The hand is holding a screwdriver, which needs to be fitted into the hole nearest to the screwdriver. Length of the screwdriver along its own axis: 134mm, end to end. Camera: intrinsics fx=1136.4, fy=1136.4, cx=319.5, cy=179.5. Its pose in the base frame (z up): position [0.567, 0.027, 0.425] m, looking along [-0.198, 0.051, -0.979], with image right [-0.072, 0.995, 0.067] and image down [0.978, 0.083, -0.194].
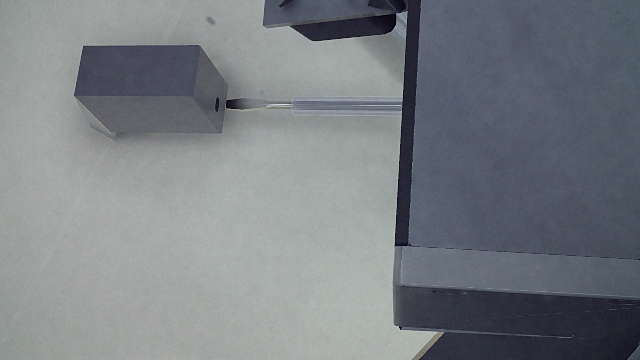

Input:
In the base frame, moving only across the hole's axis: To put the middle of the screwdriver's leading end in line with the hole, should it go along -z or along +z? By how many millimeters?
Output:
7 mm +z
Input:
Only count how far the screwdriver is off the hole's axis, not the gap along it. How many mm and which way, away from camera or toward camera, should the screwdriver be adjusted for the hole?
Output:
7 mm toward the camera.
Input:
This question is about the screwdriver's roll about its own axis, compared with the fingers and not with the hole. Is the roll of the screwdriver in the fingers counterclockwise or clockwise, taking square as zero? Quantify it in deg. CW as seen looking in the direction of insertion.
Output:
Unclear from this view: probably between 33° clockwise and 4° counterclockwise. I'd look again from closer, or from another side.
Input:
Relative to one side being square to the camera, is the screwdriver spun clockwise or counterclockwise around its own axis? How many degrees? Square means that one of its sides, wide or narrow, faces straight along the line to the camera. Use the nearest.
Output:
Unclear from this view: somewhere between 31° clockwise and 6° counterclockwise. I'd look again from closer, or from another side.
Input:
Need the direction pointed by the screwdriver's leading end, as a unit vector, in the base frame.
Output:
[0.01, -0.97, -0.26]
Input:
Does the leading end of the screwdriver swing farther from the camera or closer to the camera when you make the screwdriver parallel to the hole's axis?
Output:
farther
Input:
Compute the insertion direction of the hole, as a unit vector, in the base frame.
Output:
[0.00, -0.96, -0.29]
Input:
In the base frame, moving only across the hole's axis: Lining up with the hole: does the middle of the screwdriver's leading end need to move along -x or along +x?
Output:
+x
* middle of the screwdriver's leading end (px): (226, 104)
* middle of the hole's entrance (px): (217, 104)
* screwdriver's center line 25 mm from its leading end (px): (299, 105)
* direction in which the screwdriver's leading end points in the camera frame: [-0.98, -0.02, 0.20]
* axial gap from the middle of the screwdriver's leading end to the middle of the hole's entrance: 1 mm
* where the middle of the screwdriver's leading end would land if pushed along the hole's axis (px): (224, 104)
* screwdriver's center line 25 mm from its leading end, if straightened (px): (299, 105)
